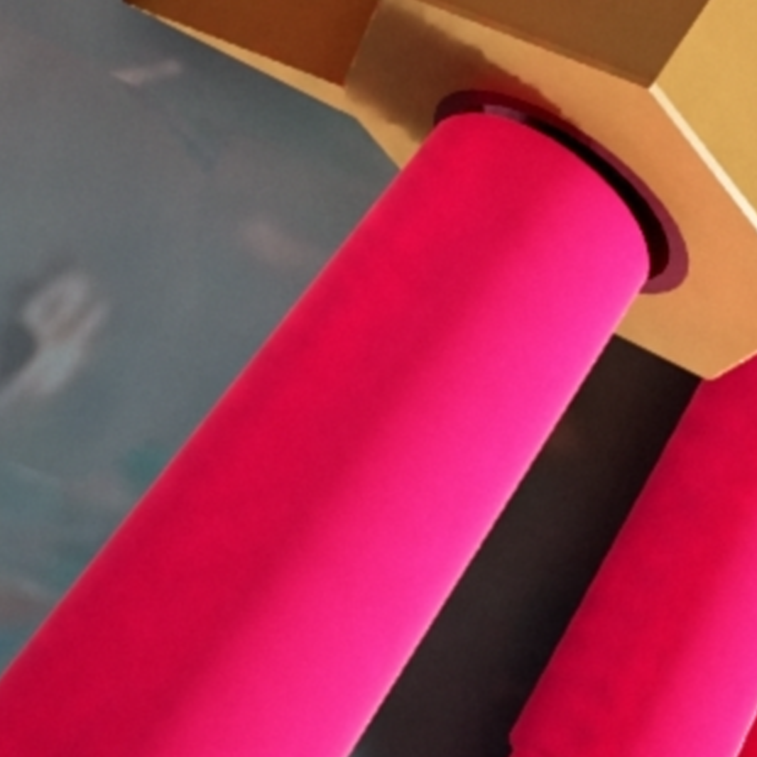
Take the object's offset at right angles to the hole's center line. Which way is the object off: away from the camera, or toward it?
toward
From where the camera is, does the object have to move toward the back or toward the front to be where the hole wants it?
back
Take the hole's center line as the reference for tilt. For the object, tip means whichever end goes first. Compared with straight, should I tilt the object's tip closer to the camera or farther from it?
Closer to the camera.
